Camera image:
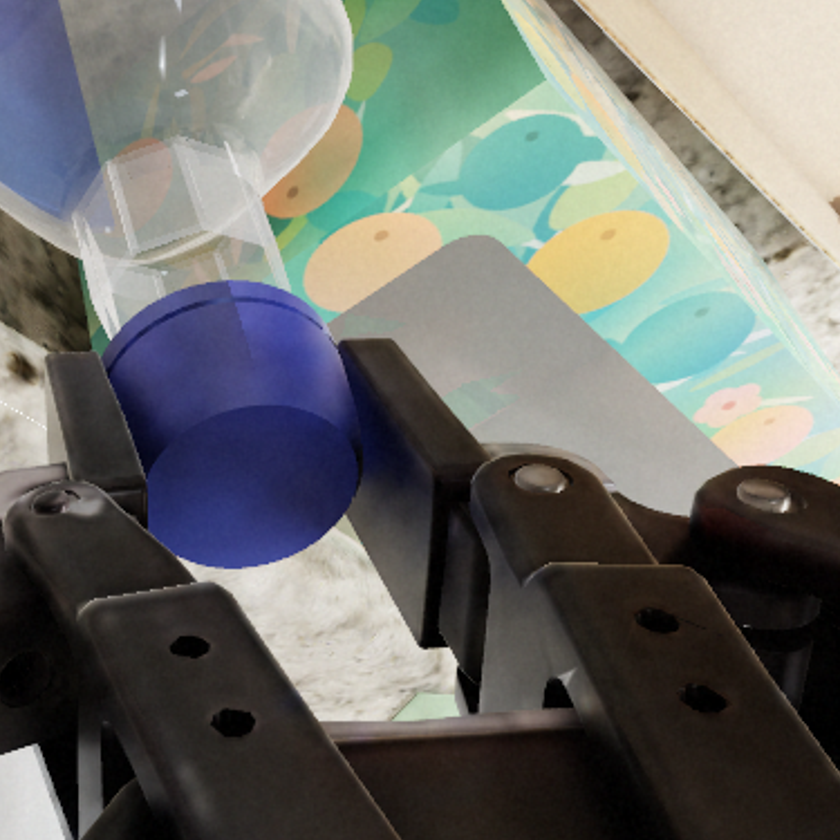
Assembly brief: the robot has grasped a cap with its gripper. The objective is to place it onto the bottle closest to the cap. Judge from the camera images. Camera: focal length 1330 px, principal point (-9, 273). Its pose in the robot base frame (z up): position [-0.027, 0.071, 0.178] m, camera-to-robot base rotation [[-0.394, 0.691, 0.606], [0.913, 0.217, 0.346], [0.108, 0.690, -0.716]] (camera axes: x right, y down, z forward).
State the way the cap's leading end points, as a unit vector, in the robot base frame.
[0.17, 0.12, -0.98]
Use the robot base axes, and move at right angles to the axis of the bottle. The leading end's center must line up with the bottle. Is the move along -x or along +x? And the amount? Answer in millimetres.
-x, 7 mm
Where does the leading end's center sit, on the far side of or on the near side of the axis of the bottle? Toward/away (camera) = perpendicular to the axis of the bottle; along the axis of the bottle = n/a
Far side
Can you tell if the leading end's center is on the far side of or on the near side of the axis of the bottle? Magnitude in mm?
Far side, 9 mm
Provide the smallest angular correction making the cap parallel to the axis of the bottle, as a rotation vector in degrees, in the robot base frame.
[-7, 10, 0]
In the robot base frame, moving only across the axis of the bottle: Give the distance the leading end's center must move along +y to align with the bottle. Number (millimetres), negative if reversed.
-5
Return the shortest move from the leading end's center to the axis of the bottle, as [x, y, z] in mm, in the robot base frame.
[-6.7, -5.3, 0.0]
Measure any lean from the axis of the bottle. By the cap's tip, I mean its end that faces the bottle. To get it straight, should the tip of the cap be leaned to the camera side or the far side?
Lean it 12° to the camera side.
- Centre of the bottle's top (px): (192, 296)
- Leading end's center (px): (213, 378)
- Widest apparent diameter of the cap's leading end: 248 px
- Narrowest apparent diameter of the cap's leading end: 190 px
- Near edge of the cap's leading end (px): (183, 281)
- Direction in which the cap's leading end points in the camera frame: [-0.06, -0.53, 0.85]
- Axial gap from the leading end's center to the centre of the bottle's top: 7 mm
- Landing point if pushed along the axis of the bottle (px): (201, 339)
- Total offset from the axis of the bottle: 9 mm
